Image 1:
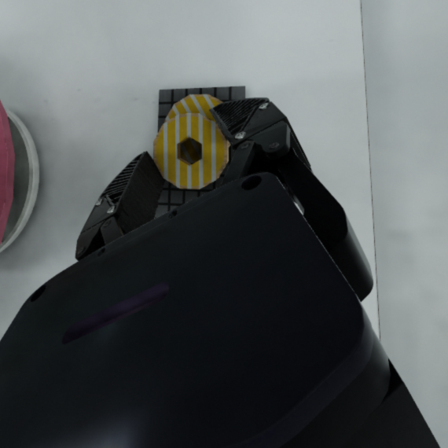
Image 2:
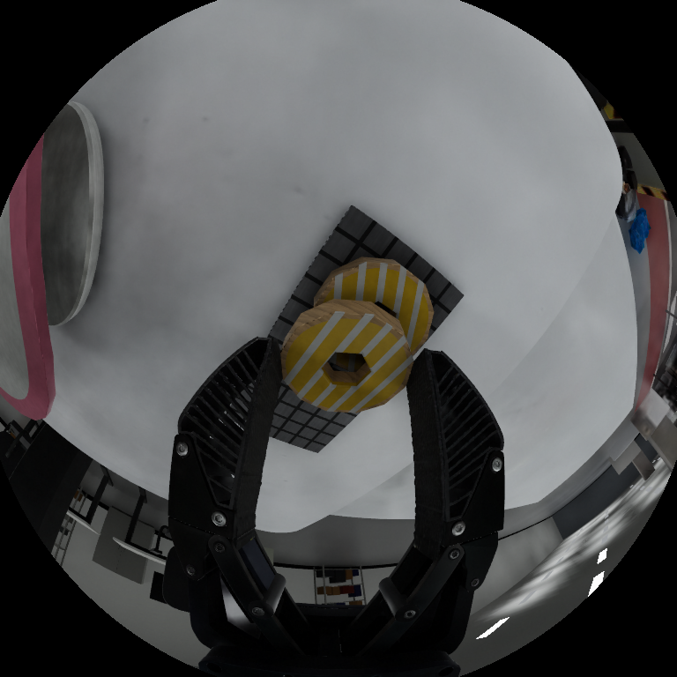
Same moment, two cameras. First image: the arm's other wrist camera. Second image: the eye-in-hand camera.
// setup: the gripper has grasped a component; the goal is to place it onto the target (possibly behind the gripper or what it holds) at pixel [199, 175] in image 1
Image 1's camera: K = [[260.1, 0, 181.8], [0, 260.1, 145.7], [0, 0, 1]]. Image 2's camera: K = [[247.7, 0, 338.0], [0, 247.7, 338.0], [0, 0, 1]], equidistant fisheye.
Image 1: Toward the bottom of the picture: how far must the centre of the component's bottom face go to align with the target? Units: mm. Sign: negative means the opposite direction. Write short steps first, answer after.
Leading end at (192, 150), target at (199, 175)
Gap along the axis ≈ 14.7 mm
Pushed straight on, it lands at (195, 152)
Its miss has a component of 22.7 px toward the top of the picture
Scale that way ≈ 1.25 px/mm
Offset = 22.7 / 1.25 = 18.2 mm
So: 18.2
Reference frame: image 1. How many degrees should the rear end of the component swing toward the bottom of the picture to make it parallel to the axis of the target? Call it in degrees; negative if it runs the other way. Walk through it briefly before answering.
Leading end at (192, 150)
10 mm back along its center line: (189, 151)
If it were straight, that would be at (189, 149)
The difference has a component of 1.8 px toward the bottom of the picture
At about 1.39 px/mm, that's 1.8 / 1.39 = 1.3 mm
Its rear end leans asin(1.3 / 10) = 7° that way, so its leading end points toward the top of the picture
So: -7
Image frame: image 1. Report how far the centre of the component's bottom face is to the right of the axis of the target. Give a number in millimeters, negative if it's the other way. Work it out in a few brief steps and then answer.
Leading end at (192, 150), target at (199, 175)
Gap along the axis ≈ 14.7 mm
Pushed straight on, it lands at (195, 152)
Its miss has a component of 3.8 px to the left
Scale that way ≈ 1.23 px/mm
Offset = 3.8 / 1.23 = 3.1 mm
So: -3.1
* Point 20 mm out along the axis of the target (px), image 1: (195, 175)
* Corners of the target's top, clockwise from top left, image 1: (158, 89), (245, 85), (245, 274), (152, 265)
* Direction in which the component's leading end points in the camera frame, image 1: [0.24, -0.02, 0.97]
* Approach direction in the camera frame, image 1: [0.20, 0.11, 0.97]
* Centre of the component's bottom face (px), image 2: (346, 355)
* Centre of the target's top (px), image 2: (329, 367)
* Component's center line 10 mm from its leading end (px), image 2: (346, 370)
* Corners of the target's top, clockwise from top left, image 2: (352, 204), (465, 295), (318, 453), (223, 418)
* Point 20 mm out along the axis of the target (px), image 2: (331, 392)
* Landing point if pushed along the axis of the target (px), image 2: (343, 338)
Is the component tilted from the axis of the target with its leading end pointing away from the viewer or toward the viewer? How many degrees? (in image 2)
4 degrees toward
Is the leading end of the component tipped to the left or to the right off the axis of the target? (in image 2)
Right
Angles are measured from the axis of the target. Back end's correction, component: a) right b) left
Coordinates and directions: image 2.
a
